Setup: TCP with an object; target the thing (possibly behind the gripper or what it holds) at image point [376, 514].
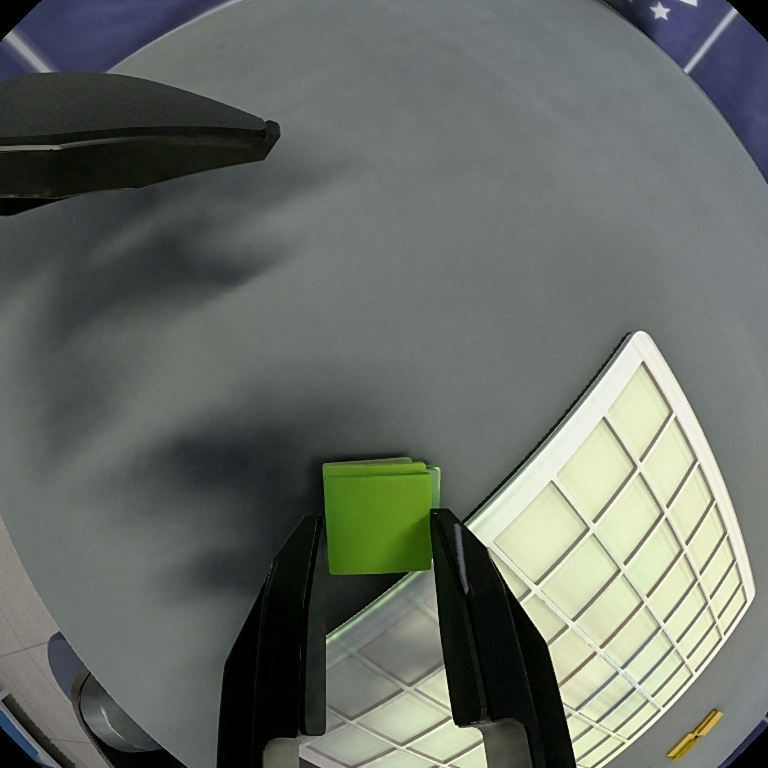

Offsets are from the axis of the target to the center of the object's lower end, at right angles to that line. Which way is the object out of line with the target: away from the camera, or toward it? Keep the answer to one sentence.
It is out of line away from the camera.
